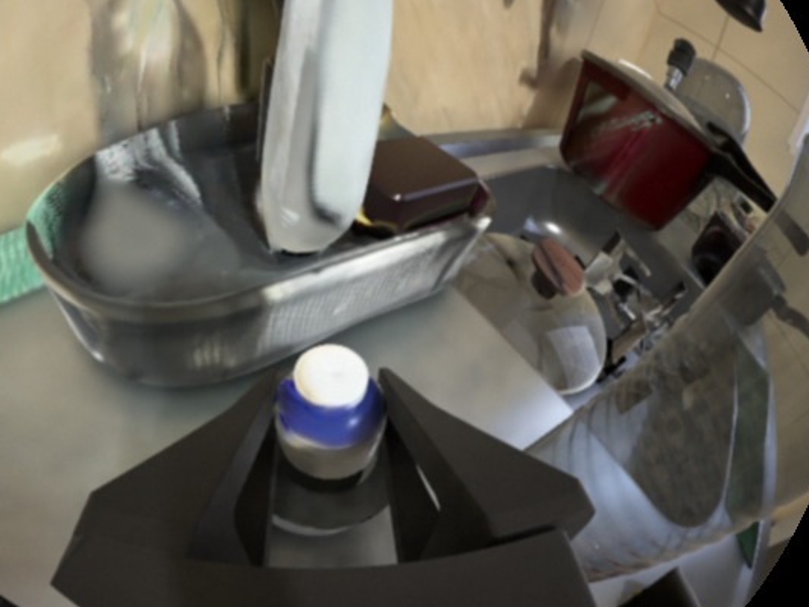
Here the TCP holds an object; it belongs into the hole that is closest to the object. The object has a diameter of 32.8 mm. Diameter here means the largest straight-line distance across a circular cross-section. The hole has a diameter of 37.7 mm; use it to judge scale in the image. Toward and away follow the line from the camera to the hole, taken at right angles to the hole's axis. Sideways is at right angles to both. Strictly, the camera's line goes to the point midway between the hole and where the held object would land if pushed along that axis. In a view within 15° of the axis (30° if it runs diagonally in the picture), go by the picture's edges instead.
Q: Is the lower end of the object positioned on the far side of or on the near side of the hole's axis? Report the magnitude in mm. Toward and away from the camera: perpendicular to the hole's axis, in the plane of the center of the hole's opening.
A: 0 mm

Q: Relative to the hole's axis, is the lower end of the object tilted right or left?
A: right

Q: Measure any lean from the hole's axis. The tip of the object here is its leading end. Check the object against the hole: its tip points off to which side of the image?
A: Right

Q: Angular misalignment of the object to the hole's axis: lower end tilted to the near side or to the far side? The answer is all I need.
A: near side

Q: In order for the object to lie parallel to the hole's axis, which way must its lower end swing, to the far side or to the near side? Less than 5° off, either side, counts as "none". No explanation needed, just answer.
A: none

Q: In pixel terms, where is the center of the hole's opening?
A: (325, 440)

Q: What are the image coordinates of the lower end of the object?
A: (329, 431)

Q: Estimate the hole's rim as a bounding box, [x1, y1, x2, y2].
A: [270, 391, 379, 492]

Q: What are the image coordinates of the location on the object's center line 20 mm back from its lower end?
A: (331, 400)

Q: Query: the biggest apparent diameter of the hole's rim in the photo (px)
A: 110

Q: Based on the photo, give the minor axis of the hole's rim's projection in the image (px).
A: 99

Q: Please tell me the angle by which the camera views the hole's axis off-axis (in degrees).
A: 20

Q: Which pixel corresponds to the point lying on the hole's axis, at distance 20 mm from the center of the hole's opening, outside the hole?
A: (335, 419)

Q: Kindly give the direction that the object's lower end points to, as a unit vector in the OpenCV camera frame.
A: [-0.02, 0.76, 0.65]

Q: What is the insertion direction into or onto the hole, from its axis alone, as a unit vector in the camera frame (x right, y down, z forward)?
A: [-0.15, 0.69, 0.71]

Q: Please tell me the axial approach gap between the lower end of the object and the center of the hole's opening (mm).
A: 9

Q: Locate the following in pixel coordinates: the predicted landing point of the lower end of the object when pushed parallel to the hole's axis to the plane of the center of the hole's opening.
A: (325, 440)

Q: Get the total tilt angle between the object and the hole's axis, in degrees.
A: 9
